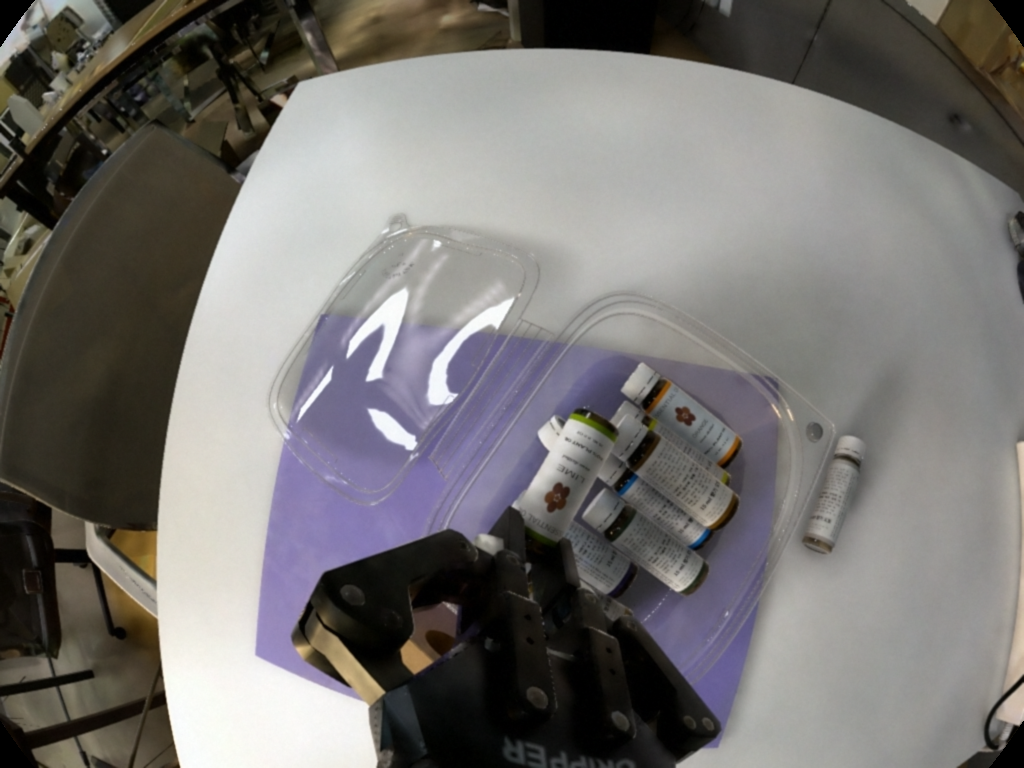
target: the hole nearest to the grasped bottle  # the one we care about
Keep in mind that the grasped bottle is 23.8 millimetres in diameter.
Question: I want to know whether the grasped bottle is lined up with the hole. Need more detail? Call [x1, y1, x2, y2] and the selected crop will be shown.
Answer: [310, 350, 700, 740]
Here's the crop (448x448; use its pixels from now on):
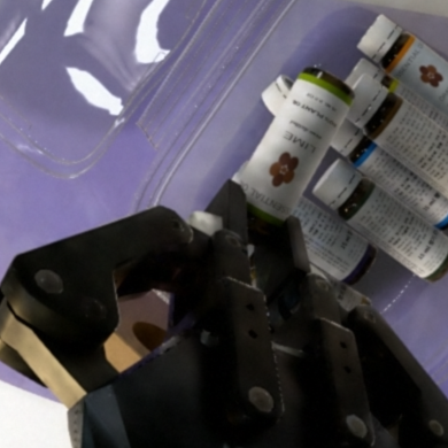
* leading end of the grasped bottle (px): (240, 235)
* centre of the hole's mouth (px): (162, 343)
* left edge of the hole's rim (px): (133, 323)
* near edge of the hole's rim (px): (154, 354)
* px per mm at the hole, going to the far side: 1.0
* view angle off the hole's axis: 67°
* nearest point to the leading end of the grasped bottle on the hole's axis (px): (237, 234)
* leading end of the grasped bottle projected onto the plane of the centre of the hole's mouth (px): (167, 343)

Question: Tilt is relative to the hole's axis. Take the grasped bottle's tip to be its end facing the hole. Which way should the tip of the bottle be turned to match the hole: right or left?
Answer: Left

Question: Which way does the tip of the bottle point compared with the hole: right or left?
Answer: Right

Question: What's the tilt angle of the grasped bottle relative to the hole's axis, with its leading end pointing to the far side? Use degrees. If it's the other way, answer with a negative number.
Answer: 1

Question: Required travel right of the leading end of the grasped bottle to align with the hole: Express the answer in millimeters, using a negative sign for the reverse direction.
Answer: -1.5

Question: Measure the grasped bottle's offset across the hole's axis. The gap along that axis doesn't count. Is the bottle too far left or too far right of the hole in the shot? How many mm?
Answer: Right, 1.5 mm

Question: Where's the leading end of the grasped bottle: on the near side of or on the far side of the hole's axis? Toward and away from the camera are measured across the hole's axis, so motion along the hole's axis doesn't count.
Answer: far side
